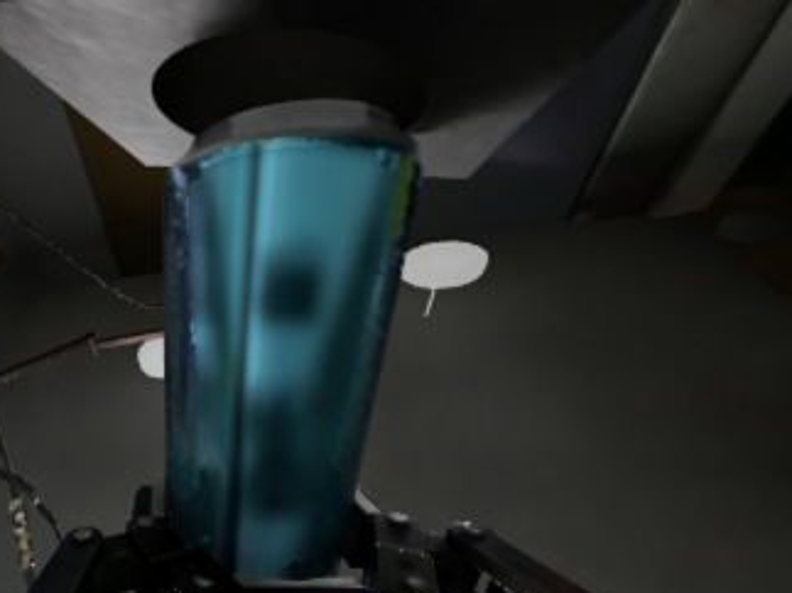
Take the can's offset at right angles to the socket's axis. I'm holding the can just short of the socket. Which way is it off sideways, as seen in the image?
Right.
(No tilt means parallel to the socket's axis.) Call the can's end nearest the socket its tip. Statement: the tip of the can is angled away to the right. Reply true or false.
false
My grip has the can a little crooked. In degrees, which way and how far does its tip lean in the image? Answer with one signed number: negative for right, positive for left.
8°
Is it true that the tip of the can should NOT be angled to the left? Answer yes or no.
yes
